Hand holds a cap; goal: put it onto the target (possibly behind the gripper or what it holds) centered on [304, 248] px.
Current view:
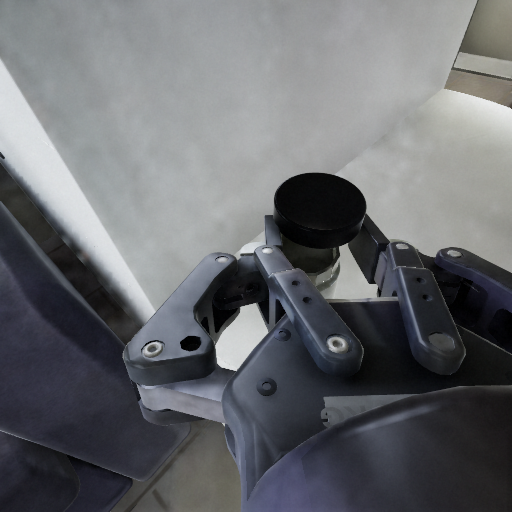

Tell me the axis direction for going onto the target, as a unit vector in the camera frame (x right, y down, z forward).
[0.07, 0.65, 0.76]

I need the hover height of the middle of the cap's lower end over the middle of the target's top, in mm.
21.3 mm

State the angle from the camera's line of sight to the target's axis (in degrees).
42 degrees

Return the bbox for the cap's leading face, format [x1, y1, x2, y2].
[273, 189, 361, 249]

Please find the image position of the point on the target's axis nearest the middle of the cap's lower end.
(307, 221)

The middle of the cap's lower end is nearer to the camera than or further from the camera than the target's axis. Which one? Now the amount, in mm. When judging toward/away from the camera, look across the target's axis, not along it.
Further, 4.2 mm

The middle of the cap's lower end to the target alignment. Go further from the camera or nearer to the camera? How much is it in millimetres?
Nearer, 4.2 mm

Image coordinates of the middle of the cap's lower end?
(316, 216)

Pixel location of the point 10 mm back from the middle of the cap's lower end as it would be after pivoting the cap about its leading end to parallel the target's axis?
(318, 201)

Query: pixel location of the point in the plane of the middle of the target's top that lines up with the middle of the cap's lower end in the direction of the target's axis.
(313, 244)
